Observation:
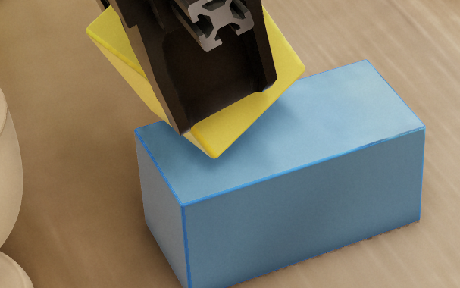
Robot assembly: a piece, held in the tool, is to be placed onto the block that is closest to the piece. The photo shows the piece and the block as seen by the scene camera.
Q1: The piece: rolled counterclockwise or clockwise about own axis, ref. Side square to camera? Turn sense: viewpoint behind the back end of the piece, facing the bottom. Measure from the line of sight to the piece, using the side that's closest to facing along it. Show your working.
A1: Across its bottom, its midline runs from (181, 135) to (272, 46)
Square to the camera, that would run from (176, 129) to (278, 51)
So it's rolled about 11° counterclockwise
Answer: counterclockwise
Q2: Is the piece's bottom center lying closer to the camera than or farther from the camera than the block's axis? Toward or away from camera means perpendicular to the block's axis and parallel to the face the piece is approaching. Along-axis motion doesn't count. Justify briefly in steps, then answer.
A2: Bottom at (227, 90), block at (279, 127)
Gap along the axis ≈ 9.2 mm
Pushed straight on, it lands at (229, 121)
Its miss has a component of 7.7 px farther from the camera
Scale that way ≈ 2.72 px/mm
Offset = 7.7 / 2.72 = 2.8 mm
Answer: farther
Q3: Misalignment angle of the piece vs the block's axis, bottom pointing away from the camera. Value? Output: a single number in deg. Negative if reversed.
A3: 7
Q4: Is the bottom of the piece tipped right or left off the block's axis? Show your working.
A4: Bottom at (227, 90)
10 mm back along its center line: (205, 62)
If it were straight, that would be at (225, 55)
The difference has a component of 19.4 px left
At about 4.49 px/mm, that's 19.4 / 4.49 = 4.3 mm
Its back end leans asin(4.3 / 10) = 25° that way, so its bottom points right
Answer: right
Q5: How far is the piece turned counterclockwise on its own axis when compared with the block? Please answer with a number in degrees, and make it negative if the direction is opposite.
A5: 11
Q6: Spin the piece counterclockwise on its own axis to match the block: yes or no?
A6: no
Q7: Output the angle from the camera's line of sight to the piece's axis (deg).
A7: 51
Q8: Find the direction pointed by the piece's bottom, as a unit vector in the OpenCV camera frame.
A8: [0.46, 0.58, 0.67]
